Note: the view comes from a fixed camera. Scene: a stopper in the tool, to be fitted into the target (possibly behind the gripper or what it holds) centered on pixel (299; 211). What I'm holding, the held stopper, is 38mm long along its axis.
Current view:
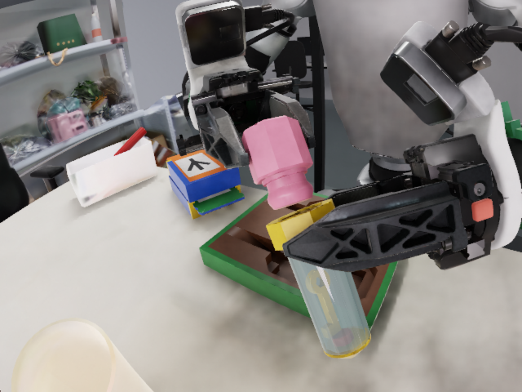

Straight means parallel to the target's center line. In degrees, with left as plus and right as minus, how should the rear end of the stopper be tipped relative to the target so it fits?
+4°

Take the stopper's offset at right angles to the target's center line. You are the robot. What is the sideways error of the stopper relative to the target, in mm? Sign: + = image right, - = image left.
-1.5 mm

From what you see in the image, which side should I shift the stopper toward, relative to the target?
The right

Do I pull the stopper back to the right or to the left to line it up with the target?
right

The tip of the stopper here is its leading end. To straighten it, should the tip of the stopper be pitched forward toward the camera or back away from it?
The tip should be pitched back away from the camera.

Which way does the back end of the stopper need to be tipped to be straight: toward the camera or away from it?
The back end needs to be tipped toward the camera.
